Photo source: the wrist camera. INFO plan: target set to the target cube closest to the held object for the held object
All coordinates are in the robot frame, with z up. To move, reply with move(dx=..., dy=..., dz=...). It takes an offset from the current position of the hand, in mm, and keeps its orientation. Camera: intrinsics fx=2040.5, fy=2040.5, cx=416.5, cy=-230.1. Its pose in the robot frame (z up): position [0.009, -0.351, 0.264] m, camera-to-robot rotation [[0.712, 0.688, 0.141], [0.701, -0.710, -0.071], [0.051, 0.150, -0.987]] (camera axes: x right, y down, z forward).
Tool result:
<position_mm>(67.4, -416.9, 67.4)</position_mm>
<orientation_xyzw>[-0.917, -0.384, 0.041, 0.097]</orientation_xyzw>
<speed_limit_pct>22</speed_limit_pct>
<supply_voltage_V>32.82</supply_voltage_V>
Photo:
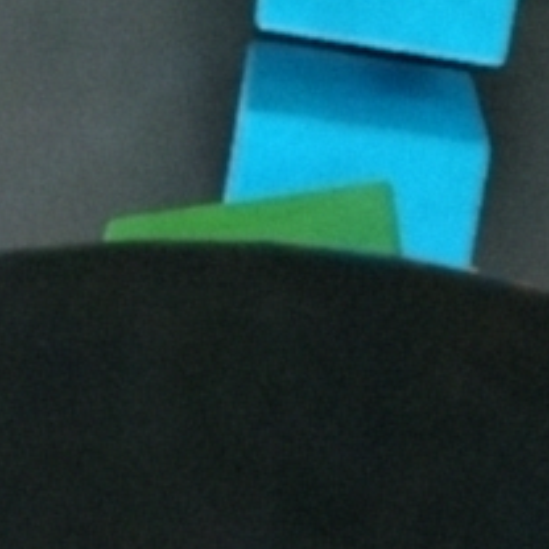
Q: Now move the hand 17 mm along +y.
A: move(dx=0.0, dy=17.0, dz=0.0)

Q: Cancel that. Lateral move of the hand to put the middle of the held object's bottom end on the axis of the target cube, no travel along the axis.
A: move(dx=8.0, dy=4.2, dz=0.0)
